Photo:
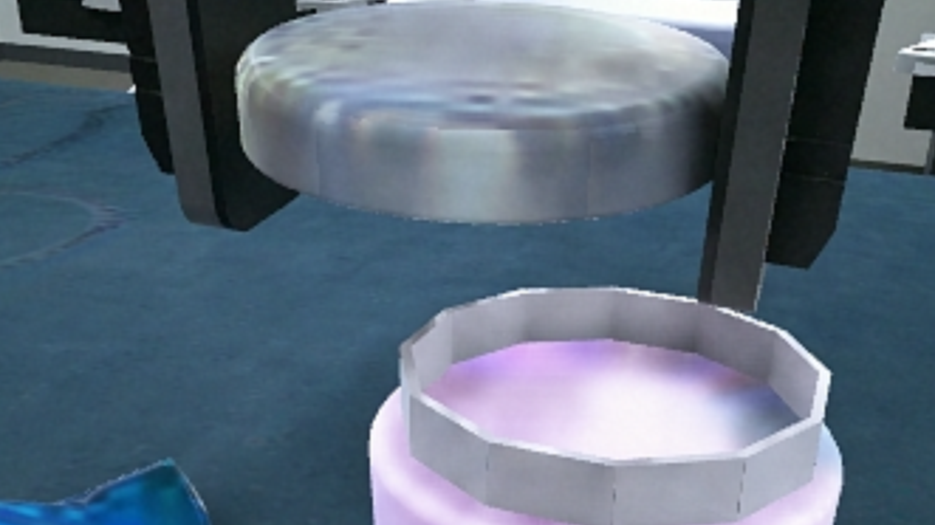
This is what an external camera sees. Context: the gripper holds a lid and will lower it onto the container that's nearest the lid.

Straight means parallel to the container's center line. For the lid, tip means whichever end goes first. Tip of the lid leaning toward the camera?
No
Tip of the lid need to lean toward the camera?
Yes
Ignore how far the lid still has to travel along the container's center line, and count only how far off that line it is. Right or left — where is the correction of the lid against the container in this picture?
Right
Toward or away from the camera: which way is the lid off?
Away from the camera
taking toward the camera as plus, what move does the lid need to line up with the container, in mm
+11 mm
